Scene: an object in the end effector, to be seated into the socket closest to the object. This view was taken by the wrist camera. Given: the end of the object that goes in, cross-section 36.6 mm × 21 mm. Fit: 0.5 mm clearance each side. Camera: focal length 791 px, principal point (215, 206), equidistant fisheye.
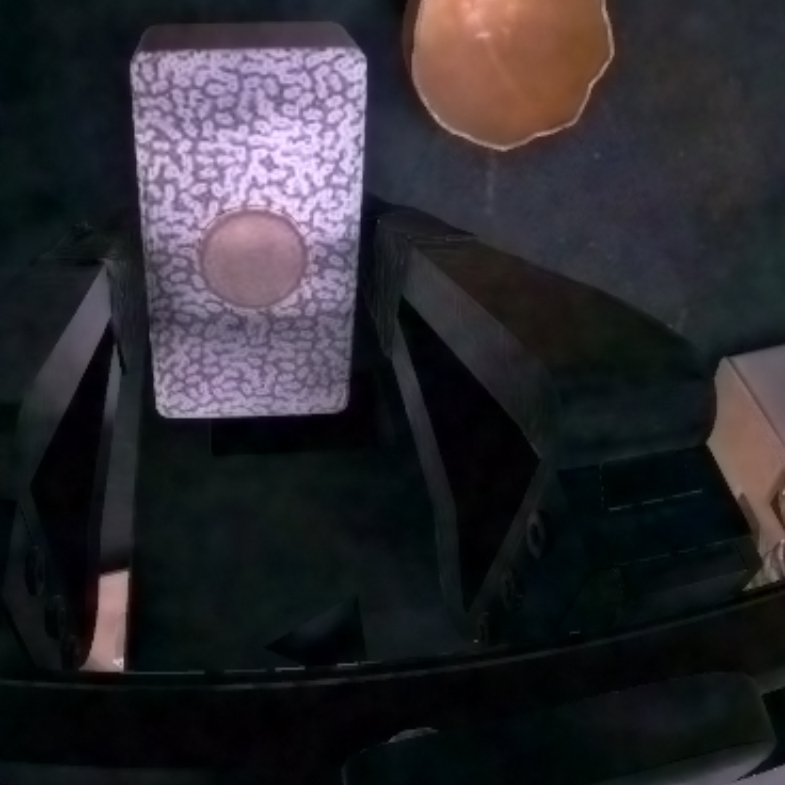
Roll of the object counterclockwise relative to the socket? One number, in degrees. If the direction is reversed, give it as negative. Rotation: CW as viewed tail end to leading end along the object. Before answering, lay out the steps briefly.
Across its leading end, its midline runs from (161, 386) to (338, 381)
Matched to the socket, that would run from (161, 387) to (338, 381)
So it's rolled about 0°
Answer: 0
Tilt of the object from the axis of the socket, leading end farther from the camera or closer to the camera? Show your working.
If it were straight, the object would be seen about 46° from end-on
It's seen about 52° from end-on
Its tail end leans 52 - 46 = 6° farther from the camera, so its leading end points closer to the camera
Answer: Closer
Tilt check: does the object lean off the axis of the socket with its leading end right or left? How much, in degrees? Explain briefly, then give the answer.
Leading end at (250, 384)
50 mm back along its center line: (249, 151)
If it were straight, that would be at (249, 163)
The difference has a component of 0.4 px left
At about 5.93 px/mm, that's 0.4 / 5.93 = 0.1 mm
Its tail end leans asin(0.1 / 50) = 0° that way
Answer: 0°
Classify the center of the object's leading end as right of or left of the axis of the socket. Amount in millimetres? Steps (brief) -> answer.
Leading end at (250, 384), socket at (299, 412)
Gap along the axis ≈ 8.3 mm
Pushed straight in, it lands at (250, 413)
Its miss has a component of 49.0 px left
Scale that way ≈ 4.81 px/mm
Offset = 49.0 / 4.81 = 10.2 mm
Answer: 10.2 mm left
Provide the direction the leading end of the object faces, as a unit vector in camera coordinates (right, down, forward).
[0.02, 0.91, 0.42]
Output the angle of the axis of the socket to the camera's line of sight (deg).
44
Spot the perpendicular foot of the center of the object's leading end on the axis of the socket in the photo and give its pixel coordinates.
(301, 383)
